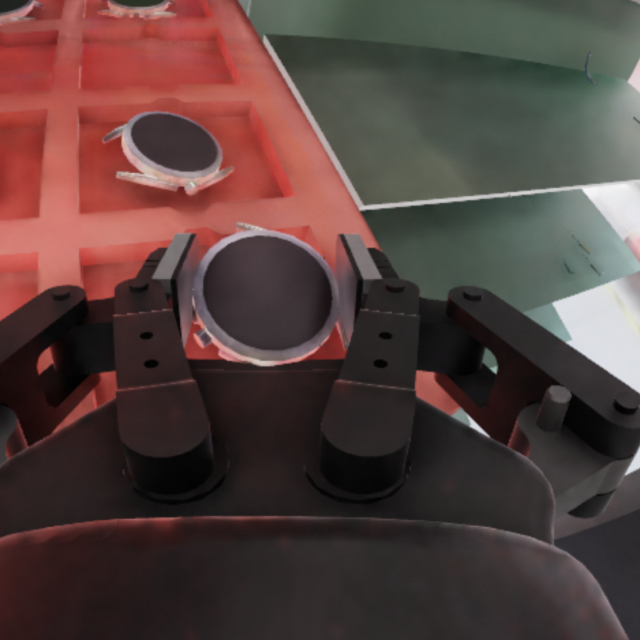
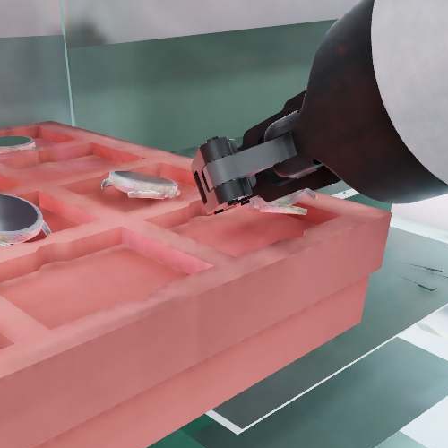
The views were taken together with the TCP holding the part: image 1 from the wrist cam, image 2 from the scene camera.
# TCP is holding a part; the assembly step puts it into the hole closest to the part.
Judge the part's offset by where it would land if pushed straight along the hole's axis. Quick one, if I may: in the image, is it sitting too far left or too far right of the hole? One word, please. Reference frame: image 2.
right
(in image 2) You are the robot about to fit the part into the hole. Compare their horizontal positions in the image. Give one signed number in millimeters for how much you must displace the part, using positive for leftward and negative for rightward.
+9.9 mm
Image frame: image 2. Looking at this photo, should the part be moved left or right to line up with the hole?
It should be moved left.
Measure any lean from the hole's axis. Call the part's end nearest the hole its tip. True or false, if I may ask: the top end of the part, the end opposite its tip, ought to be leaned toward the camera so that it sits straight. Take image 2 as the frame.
False
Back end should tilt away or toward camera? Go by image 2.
away
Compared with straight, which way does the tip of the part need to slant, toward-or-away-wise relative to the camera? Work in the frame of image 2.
Toward the camera
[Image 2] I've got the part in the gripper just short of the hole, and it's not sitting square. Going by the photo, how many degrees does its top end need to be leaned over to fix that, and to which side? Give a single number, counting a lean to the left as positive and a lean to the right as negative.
3°
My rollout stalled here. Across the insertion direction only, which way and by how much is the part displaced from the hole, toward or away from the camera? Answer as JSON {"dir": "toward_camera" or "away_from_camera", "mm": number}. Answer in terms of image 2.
{"dir": "away_from_camera", "mm": 7.7}
